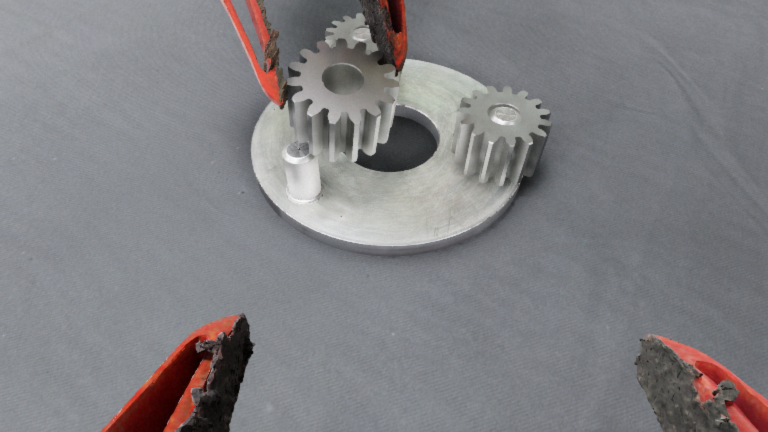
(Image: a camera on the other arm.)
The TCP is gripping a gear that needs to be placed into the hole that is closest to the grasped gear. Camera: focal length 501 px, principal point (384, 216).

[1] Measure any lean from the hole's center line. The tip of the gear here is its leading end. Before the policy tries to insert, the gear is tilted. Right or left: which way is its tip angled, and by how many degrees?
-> Left, 5 degrees
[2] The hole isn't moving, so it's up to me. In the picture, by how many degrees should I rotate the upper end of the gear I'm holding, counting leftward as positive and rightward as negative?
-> 5°
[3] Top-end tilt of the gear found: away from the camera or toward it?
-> The top end is tilted 12° toward the camera.
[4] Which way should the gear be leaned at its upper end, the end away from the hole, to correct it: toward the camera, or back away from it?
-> Back away from it
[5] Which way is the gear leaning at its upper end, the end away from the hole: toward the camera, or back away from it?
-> Toward the camera
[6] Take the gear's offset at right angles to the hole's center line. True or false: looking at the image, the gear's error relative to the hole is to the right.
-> False
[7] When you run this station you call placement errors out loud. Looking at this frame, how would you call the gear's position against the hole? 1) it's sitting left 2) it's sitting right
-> 1
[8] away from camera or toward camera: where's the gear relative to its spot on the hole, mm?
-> toward camera, 27 mm
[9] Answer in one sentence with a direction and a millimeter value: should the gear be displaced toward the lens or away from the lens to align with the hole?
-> It should be displaced 27 mm away from the lens.
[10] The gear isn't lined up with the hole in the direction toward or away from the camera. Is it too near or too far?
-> Too near
